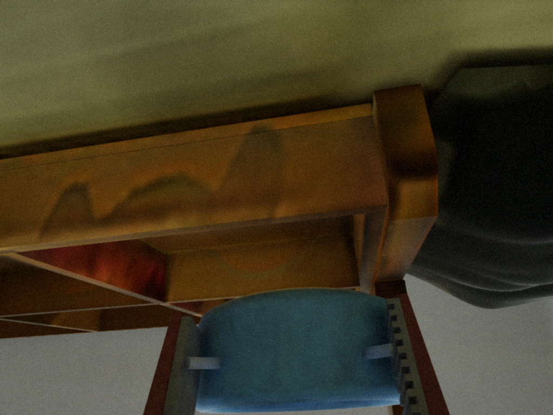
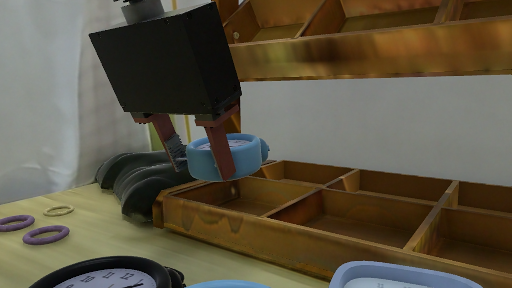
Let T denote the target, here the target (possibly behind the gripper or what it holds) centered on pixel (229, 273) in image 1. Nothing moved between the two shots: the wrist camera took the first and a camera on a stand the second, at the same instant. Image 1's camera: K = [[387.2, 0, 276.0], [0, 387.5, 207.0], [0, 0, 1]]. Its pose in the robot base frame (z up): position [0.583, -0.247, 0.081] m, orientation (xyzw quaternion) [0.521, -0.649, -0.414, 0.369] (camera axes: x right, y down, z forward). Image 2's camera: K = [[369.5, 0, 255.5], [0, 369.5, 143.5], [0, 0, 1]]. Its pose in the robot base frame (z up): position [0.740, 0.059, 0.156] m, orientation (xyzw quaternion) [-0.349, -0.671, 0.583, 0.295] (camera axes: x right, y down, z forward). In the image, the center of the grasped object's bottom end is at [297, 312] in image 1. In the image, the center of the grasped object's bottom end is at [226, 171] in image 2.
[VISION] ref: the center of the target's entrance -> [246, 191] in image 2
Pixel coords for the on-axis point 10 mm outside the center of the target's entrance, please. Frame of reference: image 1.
[229, 295]
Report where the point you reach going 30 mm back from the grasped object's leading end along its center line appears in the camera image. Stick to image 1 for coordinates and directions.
[302, 386]
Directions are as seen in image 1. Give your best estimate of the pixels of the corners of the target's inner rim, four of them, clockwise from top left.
[11, 252], [366, 213], [360, 286], [163, 302]
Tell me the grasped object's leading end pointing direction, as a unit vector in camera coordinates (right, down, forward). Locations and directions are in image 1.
[-0.04, -0.87, 0.49]
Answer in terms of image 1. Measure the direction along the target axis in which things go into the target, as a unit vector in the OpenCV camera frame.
[-0.05, -0.92, 0.38]
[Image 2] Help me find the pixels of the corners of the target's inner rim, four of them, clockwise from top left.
[170, 195], [236, 175], [317, 187], [260, 216]
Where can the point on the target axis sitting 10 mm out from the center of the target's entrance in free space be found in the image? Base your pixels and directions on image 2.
[245, 183]
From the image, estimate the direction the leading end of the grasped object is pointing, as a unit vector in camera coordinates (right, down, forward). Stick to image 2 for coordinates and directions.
[0.09, 0.97, 0.23]
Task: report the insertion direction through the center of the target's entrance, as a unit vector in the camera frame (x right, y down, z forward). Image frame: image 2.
[0.01, 0.99, 0.15]
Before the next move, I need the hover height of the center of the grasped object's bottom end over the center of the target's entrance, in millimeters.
20 mm
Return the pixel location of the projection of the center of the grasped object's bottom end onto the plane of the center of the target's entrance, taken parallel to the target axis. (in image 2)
[226, 187]
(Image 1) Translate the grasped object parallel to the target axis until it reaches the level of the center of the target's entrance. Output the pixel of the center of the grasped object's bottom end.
[294, 268]
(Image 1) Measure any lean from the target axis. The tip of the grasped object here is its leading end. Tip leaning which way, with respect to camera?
Away from the camera.
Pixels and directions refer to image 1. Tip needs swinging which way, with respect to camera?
Toward the camera.
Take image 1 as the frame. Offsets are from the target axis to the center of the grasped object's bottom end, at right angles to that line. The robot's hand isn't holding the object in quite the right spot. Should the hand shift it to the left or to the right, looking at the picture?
It should shift it to the left.
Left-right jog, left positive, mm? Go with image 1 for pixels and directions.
31 mm
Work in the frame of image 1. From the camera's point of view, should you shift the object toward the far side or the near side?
The far side
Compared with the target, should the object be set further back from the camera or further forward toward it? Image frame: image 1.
Further back
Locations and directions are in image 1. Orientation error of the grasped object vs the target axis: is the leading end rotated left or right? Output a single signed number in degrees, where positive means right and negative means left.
0.7
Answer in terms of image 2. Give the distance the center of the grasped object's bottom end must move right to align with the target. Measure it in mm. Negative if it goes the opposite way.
23
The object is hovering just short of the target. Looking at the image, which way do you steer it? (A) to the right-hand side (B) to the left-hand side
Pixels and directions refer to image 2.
A
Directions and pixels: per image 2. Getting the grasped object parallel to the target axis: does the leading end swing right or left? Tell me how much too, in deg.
Left, 4.8 degrees
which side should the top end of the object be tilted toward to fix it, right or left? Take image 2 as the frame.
right
